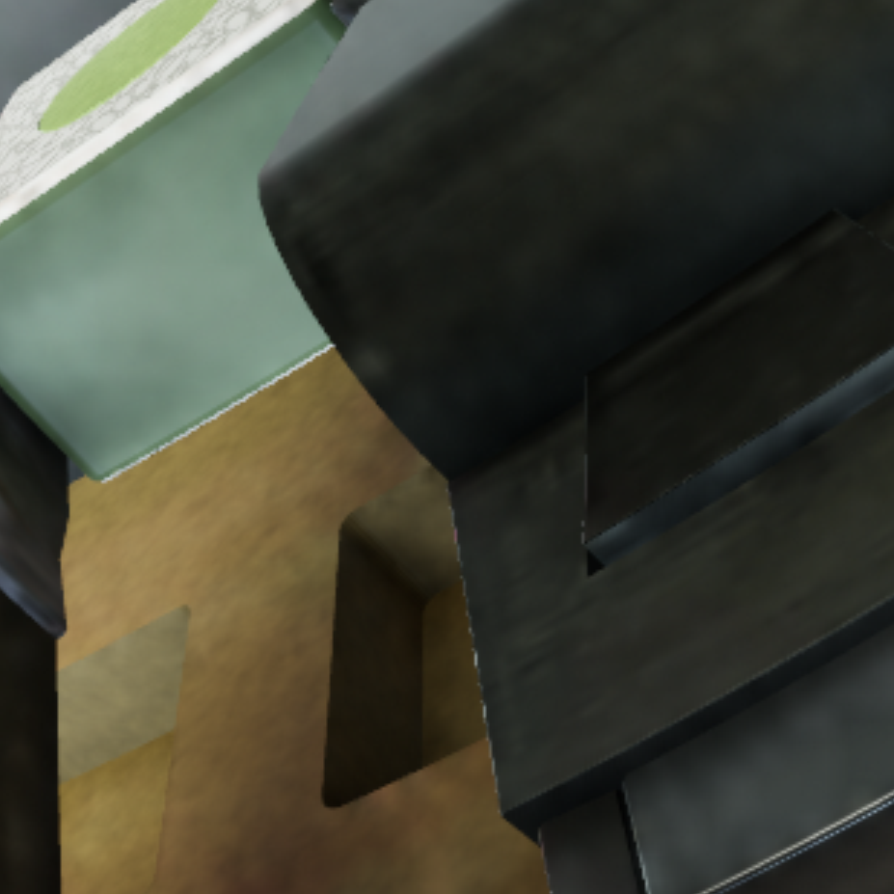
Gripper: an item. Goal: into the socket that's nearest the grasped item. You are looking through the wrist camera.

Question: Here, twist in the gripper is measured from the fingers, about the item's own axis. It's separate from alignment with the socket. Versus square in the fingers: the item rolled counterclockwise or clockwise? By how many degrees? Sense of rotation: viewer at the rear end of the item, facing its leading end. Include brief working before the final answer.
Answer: Across its leading end, its midline runs from (122, 360) to (497, 119)
Square in the fingers, that would run from (122, 362) to (496, 117)
So it's rolled about 1° clockwise
Answer: clockwise, 1°
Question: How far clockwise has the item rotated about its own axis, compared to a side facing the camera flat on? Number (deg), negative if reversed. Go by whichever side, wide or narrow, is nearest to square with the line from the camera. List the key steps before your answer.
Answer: Across its leading end, its midline runs from (122, 360) to (497, 119)
Square to the camera, that would run from (124, 399) to (478, 91)
So it's rolled about 21° clockwise
Answer: +21
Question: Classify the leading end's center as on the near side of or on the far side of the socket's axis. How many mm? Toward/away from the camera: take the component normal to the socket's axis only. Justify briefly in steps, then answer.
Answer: Leading end at (302, 246), socket at (516, 554)
Gap along the axis ≈ 30.3 mm
Pushed straight in, it lands at (519, 485)
Its miss has a component of 48.9 px to the far side
Scale that way ≈ 6.36 px/mm
Offset = 48.9 / 6.36 = 7.7 mm
Answer: far side, 7.7 mm
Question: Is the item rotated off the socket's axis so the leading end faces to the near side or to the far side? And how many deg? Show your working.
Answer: If it were straight, the item would be seen about 68° from end-on
It's seen about 67° from end-on
Its rear end leans 68 - 67 = 1° to the near side, so its leading end points to the far side
Answer: far side, 1°
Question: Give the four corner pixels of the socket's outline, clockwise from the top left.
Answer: (336, 519), (682, 312), (755, 593), (321, 816)
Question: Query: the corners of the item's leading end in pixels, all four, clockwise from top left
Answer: (146, 250), (482, 26), (515, 239), (92, 495)
